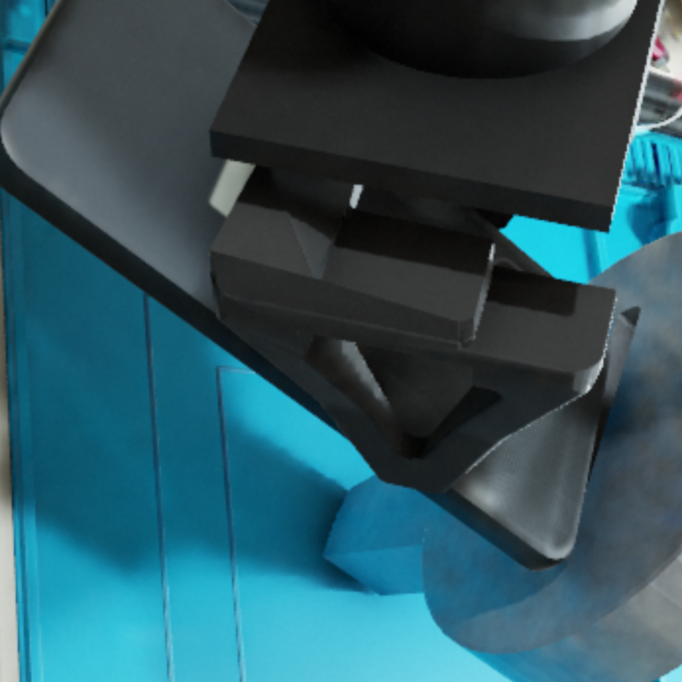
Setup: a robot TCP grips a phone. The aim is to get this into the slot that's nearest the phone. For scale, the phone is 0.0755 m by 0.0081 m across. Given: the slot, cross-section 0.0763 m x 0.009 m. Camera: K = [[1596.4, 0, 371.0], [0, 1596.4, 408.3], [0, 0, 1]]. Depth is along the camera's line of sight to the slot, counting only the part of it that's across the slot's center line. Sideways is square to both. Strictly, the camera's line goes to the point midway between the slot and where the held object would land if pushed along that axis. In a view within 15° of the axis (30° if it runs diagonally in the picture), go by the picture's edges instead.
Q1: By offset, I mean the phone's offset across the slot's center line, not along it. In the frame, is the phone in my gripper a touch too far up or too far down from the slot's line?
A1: down
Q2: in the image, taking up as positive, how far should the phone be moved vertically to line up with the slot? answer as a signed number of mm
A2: +5 mm
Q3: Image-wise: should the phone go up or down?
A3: Up
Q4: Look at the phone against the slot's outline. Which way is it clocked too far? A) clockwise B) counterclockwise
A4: B
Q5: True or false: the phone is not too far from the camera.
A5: True
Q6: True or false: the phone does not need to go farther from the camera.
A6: False
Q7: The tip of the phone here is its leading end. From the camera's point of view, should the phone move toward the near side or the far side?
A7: Toward the far side.
